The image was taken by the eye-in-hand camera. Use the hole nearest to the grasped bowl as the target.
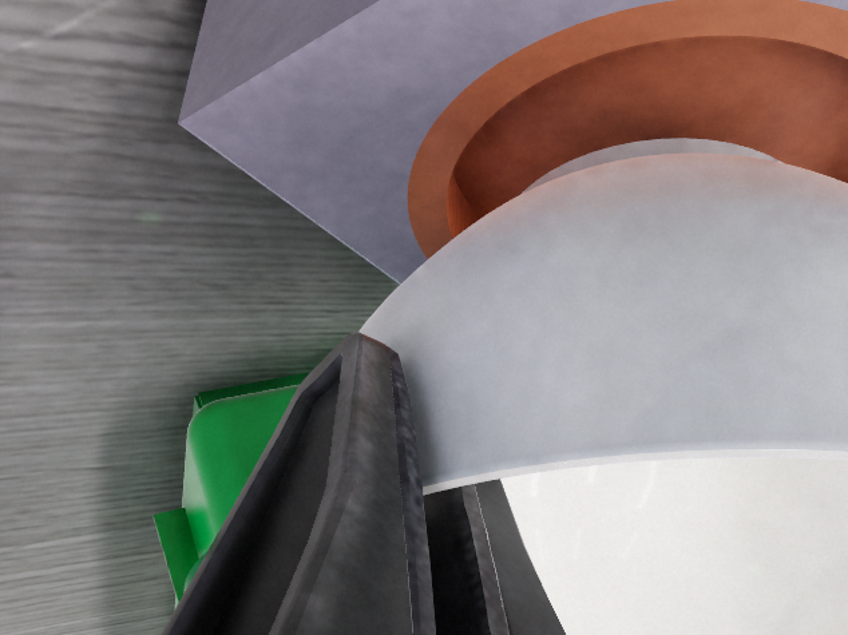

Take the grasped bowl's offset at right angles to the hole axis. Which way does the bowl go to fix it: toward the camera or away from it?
Toward the camera, 8 mm.
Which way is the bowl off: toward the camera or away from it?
Away from the camera, 8 mm.
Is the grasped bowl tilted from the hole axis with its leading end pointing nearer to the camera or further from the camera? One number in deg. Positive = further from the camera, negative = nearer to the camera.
0
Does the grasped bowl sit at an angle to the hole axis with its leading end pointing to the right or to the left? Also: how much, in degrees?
Right, 1°
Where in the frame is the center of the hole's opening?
(673, 210)
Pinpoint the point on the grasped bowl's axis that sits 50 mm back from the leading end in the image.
(674, 505)
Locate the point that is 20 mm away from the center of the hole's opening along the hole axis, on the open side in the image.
(683, 308)
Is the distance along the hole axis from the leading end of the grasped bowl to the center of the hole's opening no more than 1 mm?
Yes
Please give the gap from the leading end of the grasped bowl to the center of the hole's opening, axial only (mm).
0 mm
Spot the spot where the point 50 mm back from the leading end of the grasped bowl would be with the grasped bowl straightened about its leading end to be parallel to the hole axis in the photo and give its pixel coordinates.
(677, 504)
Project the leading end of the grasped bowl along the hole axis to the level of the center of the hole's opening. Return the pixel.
(653, 237)
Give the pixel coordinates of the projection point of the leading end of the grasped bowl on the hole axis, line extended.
(673, 211)
